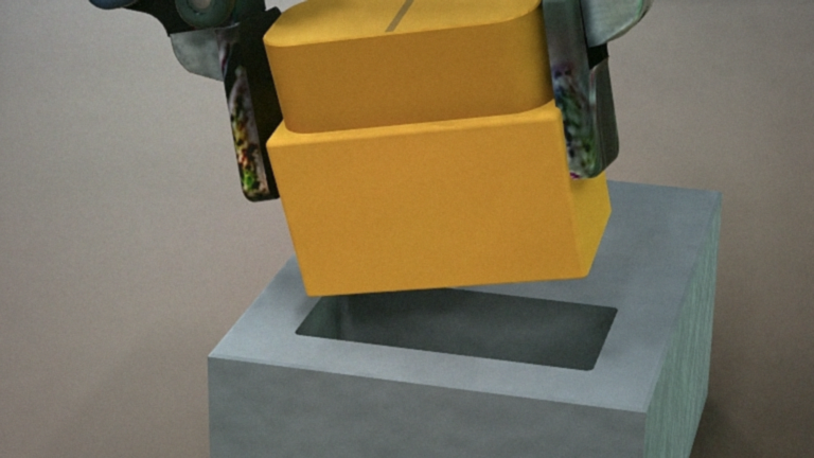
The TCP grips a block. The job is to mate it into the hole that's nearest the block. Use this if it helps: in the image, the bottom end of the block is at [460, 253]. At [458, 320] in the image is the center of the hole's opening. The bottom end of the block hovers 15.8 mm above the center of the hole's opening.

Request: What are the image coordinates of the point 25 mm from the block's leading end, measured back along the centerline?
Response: [436, 148]

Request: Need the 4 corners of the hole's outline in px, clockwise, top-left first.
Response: [338, 275], [618, 307], [592, 371], [292, 334]

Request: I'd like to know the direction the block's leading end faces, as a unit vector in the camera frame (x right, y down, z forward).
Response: [0.21, 0.89, 0.42]

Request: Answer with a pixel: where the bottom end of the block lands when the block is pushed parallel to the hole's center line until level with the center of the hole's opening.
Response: [458, 319]

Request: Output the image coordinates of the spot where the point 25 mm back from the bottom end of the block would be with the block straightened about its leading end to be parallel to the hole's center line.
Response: [463, 143]

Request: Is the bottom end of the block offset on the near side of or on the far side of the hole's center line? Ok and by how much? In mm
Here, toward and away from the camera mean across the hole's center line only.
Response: 0.5 mm to the far side

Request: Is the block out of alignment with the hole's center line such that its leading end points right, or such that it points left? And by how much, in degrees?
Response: 13 deg right

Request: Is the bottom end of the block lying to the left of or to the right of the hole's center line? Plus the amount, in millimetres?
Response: 0.0 mm

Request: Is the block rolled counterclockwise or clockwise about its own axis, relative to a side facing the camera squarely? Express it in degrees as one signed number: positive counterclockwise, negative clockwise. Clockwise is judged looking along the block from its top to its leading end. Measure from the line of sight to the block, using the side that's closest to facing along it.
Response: -19

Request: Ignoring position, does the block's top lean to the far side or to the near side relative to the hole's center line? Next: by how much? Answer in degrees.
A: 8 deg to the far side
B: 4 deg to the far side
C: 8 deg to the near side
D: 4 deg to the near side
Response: D

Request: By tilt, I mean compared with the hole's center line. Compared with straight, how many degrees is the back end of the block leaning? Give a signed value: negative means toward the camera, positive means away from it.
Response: -4°

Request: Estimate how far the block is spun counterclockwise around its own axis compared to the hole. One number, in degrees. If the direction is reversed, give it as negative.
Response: 0

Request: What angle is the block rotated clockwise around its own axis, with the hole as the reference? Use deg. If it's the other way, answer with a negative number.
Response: 0
